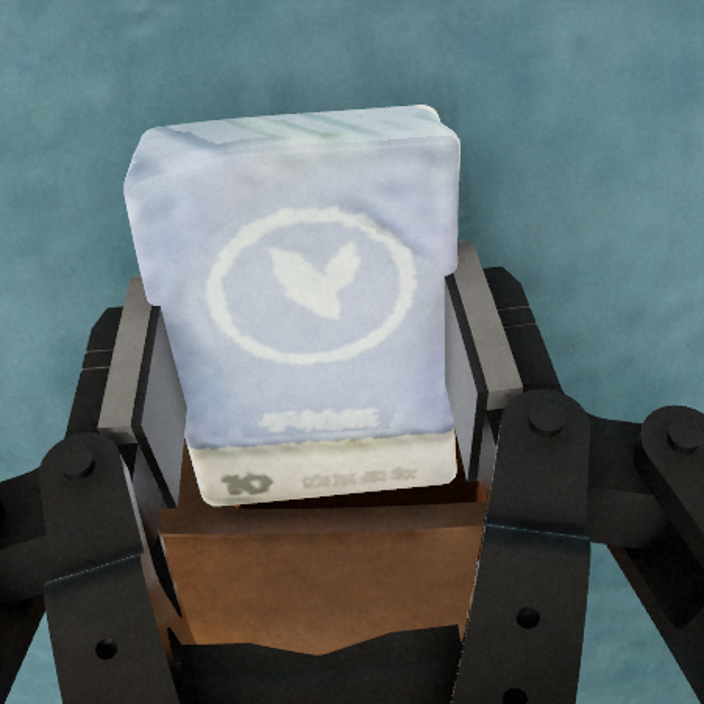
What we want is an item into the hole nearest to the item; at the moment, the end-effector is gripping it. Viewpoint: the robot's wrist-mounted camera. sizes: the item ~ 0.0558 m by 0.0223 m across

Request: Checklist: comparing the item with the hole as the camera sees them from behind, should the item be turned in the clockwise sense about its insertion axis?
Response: Yes

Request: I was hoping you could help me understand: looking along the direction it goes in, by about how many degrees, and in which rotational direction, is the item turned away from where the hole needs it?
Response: 2° counterclockwise

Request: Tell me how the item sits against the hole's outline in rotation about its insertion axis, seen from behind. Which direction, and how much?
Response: Counterclockwise, 2 degrees

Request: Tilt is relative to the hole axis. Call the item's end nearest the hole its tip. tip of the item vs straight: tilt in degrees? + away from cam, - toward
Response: +9°

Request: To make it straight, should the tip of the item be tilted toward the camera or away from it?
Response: The tip should be tilted 9° toward the camera.

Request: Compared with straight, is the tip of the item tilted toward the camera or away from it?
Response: The tip is tilted 9° away from the camera.

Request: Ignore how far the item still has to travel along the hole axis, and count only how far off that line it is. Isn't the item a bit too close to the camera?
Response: Yes

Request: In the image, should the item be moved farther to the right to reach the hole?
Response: Yes

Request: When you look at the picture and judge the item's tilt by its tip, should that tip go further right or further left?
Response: The tip should go further left.
